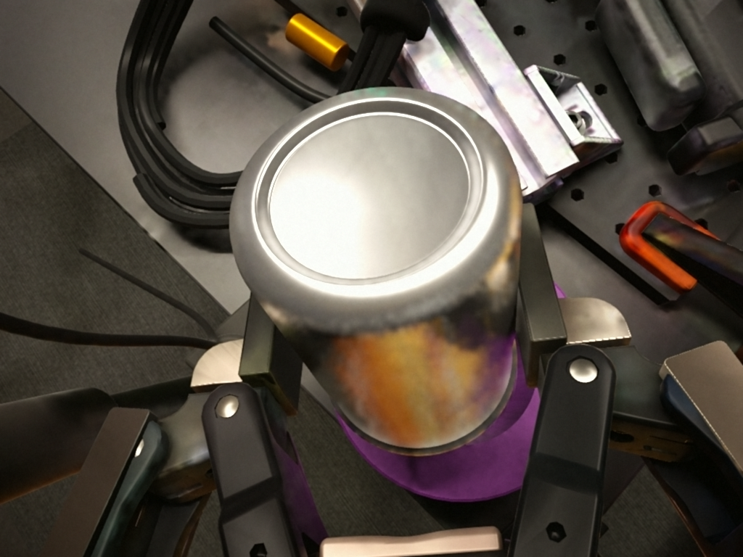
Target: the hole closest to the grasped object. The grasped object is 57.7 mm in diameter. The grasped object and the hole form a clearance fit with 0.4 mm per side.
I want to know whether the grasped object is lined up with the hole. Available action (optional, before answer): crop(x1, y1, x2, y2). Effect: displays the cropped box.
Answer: crop(180, 120, 590, 530)
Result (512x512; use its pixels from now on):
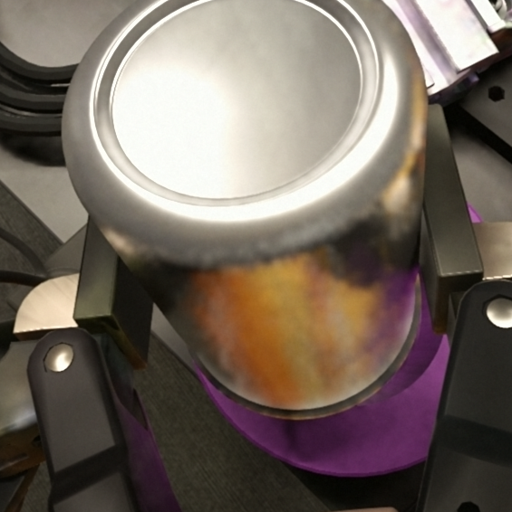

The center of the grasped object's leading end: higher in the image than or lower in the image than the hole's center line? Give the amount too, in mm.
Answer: lower, 1.0 mm

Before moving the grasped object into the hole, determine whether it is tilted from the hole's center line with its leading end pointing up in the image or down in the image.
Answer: down
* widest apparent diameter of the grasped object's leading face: 241 px
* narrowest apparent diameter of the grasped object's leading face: 226 px
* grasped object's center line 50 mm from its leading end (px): (266, 197)

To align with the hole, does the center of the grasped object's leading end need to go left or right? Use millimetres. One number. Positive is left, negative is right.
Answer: -16.3

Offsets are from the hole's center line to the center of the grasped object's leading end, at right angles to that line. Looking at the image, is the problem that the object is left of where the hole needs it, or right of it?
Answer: It's left of it.
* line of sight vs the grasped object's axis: 22°
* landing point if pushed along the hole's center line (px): (291, 307)
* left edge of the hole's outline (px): (248, 303)
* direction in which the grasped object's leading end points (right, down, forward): [0.18, 0.47, 0.86]
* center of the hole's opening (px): (346, 303)

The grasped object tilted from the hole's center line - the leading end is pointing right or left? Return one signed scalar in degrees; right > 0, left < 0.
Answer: 8

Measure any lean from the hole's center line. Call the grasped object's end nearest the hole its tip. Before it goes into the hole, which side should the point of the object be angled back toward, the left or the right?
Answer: It should be angled back toward the left.
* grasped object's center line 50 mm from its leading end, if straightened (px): (308, 272)

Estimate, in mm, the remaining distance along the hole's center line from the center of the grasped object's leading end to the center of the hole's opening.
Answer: Can't tell exactly from nearly end-on: probably 38 to 61 mm. A look from the side would help.
